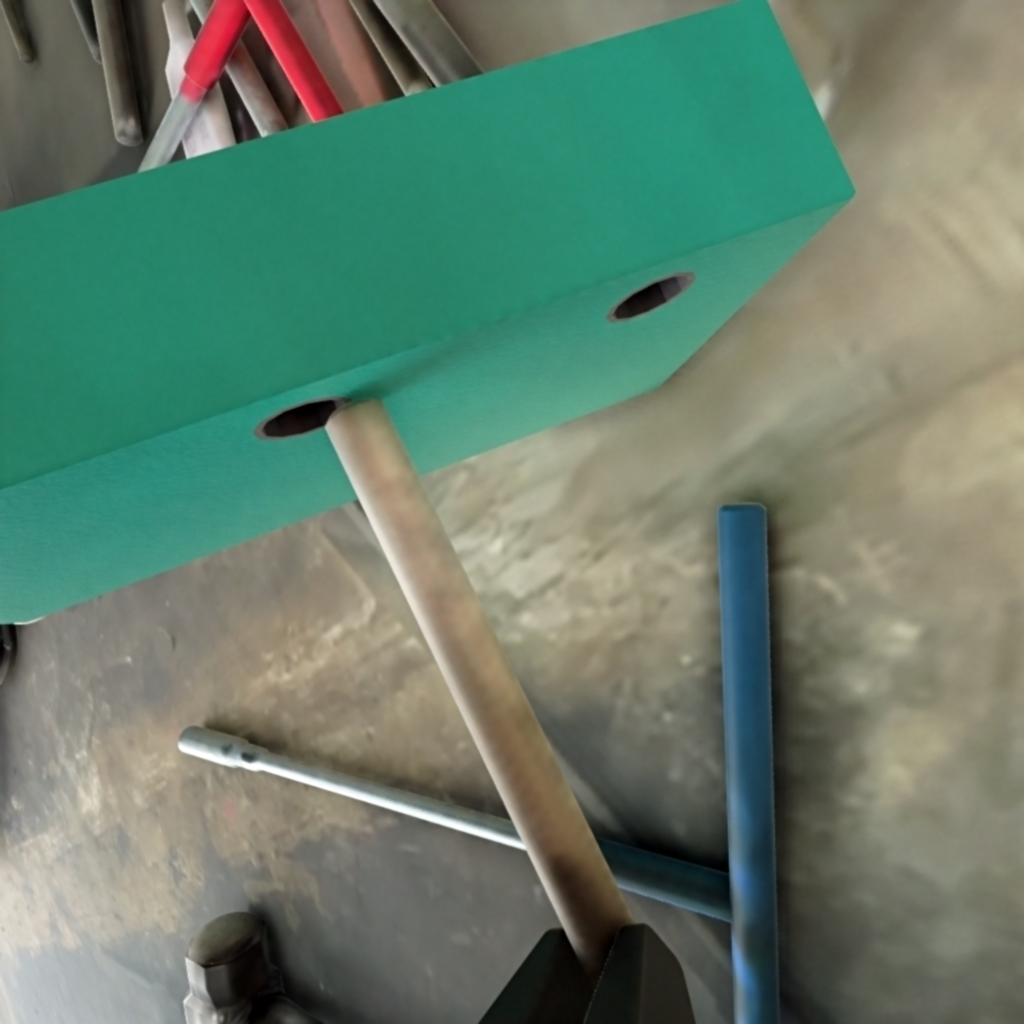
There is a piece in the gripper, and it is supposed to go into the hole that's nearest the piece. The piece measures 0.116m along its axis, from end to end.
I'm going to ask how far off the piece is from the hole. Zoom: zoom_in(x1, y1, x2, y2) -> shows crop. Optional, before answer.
zoom_in(160, 300, 530, 670)
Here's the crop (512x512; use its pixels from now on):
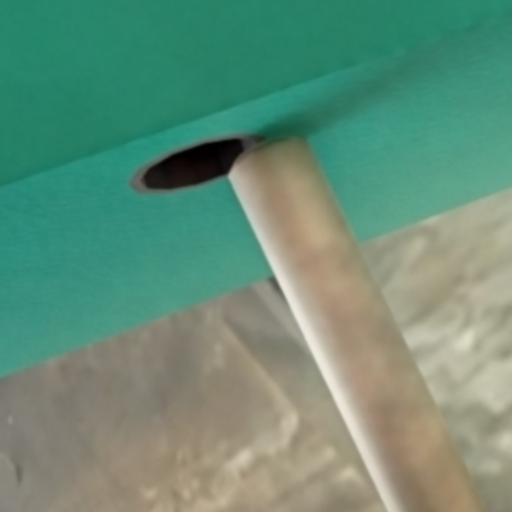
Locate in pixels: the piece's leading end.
(265, 151)
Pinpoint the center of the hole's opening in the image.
(201, 164)
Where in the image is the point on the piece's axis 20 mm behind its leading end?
(340, 308)
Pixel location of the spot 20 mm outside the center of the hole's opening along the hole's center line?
(263, 329)
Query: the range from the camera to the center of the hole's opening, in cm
11.3 cm
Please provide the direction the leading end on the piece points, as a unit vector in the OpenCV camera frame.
[-0.44, -0.89, 0.07]
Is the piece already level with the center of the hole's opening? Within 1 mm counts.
Yes
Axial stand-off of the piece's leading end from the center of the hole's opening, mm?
1 mm
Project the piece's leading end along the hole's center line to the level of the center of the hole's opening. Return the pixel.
(262, 143)
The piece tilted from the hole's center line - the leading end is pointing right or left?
Left
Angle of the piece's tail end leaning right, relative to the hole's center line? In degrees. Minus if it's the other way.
+4
